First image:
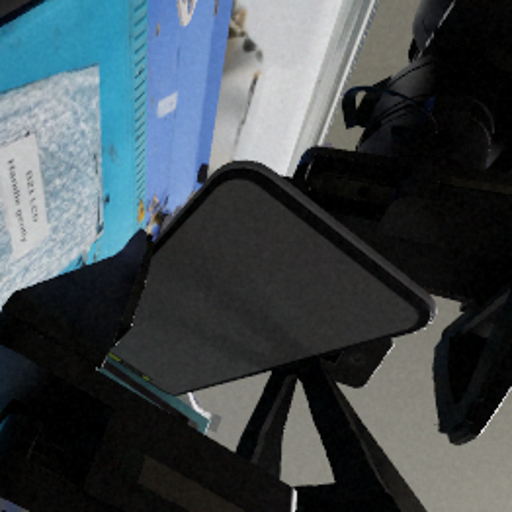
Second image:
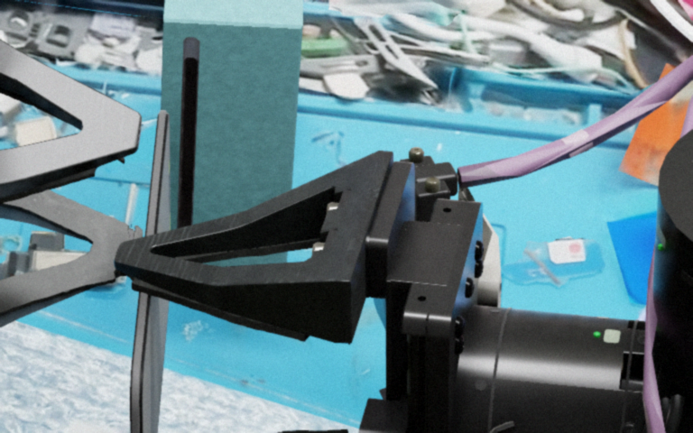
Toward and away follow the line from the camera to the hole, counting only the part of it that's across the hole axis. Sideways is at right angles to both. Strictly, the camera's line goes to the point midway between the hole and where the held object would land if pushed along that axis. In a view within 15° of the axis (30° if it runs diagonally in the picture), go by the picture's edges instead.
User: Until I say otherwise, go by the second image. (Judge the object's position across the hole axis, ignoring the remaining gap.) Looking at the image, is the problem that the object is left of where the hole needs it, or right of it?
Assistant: It's left of it.

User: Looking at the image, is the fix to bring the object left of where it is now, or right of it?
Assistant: The fix is to bring it right.

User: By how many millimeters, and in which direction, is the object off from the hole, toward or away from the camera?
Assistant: 15.5 mm away from the camera

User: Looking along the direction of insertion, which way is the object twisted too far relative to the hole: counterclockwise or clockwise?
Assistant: counterclockwise

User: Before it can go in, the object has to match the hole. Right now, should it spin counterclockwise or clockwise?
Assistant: clockwise

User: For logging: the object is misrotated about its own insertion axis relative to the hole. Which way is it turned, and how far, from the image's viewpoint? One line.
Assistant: counterclockwise 2 degrees
